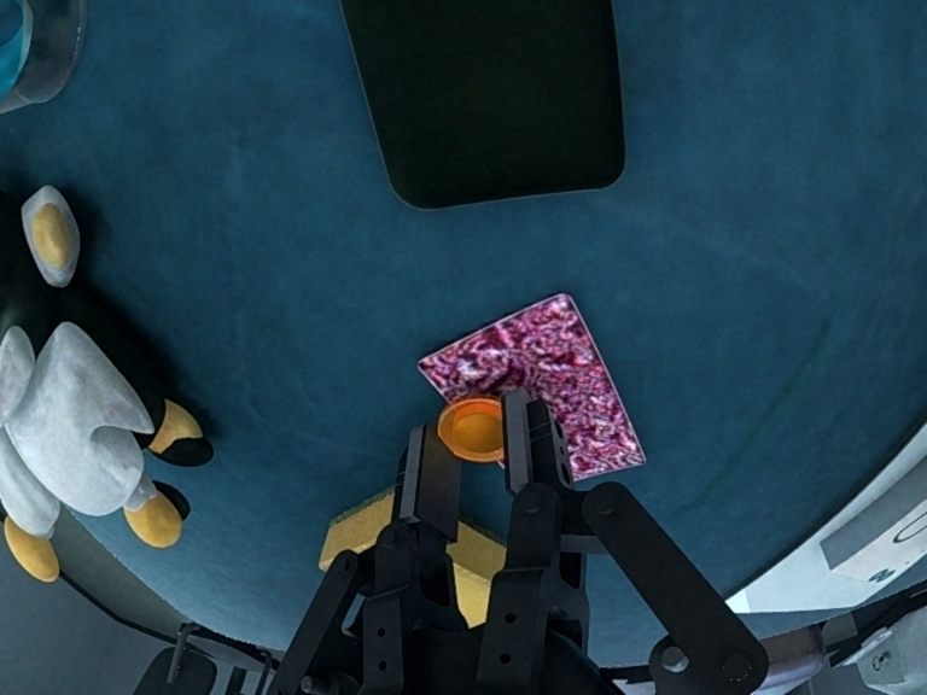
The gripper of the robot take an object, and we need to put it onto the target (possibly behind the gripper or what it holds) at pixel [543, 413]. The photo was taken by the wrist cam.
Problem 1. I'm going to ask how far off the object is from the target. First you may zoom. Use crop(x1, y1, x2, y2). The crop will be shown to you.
crop(180, 20, 690, 530)
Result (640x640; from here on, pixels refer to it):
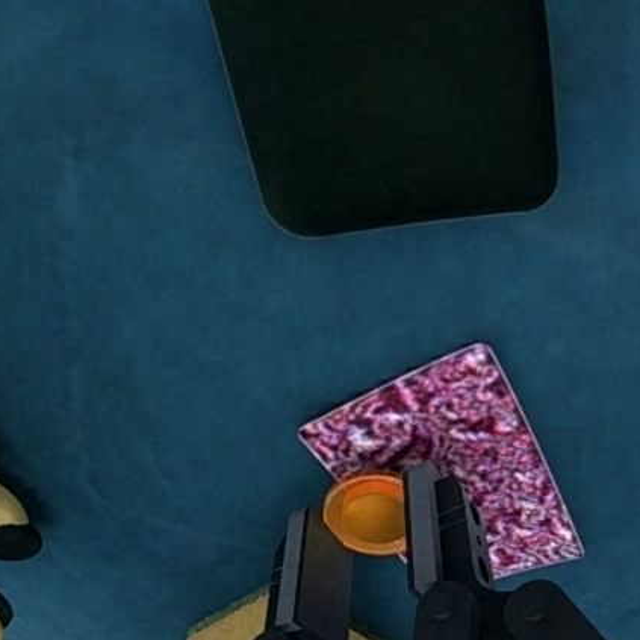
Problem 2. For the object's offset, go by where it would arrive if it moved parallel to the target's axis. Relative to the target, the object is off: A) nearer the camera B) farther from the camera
A
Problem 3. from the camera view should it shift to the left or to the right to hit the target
to the right
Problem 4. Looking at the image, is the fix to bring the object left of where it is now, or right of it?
The fix is to bring it right.
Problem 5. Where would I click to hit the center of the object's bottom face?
[378, 507]
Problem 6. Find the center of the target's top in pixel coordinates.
[456, 493]
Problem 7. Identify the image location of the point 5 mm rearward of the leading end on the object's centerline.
[377, 520]
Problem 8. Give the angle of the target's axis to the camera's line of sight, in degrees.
44 degrees
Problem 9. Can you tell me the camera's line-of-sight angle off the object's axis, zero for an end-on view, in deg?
45 degrees
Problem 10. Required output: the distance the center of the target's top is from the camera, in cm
17.3 cm
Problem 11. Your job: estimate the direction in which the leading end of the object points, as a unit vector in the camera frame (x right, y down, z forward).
[0.08, -0.58, 0.81]
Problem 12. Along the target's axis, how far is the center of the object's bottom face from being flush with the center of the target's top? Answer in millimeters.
12.2 mm
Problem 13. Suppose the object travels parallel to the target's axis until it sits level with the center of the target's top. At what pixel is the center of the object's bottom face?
[381, 477]
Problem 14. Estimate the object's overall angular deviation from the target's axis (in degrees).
1 degree
